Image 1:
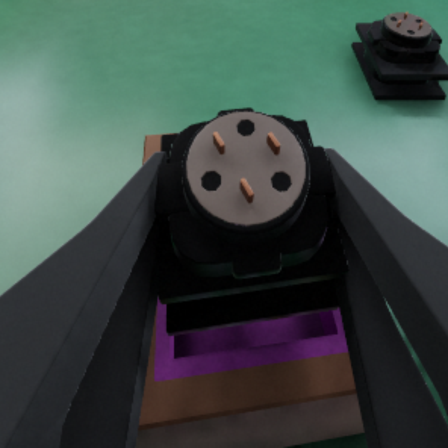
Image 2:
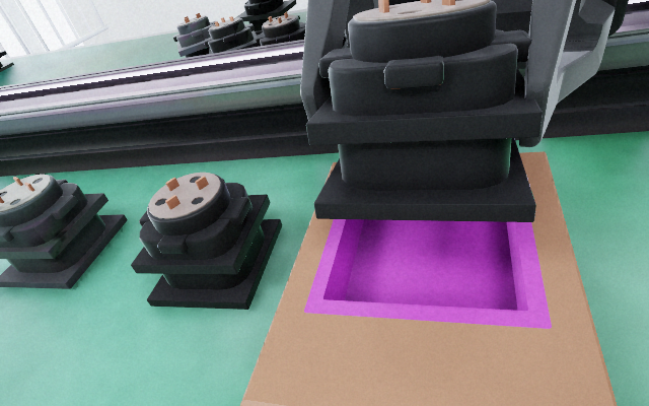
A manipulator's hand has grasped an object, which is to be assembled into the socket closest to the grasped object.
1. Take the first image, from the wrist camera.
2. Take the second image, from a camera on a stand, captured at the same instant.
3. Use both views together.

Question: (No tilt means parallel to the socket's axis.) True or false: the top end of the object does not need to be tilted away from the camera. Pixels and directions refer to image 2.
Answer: True
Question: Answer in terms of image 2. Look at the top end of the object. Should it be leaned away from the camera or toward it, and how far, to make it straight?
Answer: Toward the camera, 10 degrees
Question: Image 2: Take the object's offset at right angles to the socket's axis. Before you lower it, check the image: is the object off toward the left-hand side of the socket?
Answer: No
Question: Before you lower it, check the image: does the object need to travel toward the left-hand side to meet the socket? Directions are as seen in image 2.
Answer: Yes
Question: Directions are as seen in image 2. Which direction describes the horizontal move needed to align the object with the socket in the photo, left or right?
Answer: Left
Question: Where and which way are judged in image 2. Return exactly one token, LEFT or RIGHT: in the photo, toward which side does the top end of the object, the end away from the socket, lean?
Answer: RIGHT
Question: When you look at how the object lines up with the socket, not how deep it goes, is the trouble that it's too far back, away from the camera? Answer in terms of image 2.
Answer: Yes
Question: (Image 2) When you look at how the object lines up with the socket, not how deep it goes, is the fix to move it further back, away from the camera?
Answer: No
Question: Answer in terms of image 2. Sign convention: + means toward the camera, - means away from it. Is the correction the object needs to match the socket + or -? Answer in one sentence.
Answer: The correction is +.
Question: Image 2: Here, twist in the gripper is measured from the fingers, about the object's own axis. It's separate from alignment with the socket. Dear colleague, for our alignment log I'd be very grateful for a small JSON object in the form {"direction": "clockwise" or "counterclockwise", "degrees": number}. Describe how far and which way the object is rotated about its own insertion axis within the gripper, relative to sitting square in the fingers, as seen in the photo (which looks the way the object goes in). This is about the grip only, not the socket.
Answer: {"direction": "counterclockwise", "degrees": 6}
